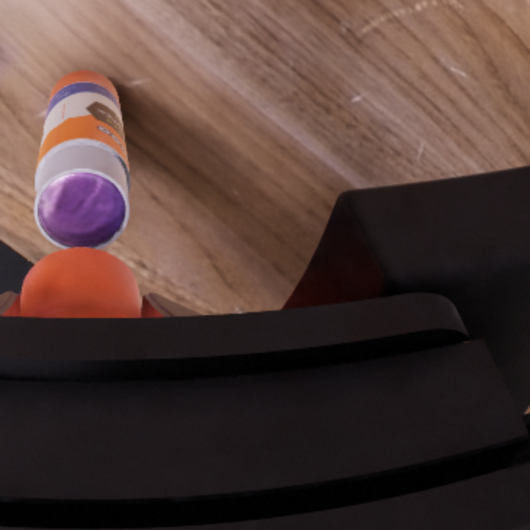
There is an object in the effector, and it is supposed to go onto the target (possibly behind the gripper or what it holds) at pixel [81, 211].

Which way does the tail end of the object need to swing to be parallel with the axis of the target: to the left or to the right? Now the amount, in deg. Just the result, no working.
left, 1 degree
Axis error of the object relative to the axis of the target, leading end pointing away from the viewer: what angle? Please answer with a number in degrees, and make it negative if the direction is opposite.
+1
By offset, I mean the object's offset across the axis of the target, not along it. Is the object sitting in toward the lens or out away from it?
out
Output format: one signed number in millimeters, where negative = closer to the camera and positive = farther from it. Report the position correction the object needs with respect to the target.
-11
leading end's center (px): (80, 296)
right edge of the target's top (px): (130, 212)
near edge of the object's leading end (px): (81, 246)
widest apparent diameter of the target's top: 96 px
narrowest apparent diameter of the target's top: 83 px
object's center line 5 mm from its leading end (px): (80, 307)
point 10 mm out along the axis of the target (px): (81, 229)
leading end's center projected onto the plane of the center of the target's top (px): (81, 248)
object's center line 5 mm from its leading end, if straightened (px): (79, 307)
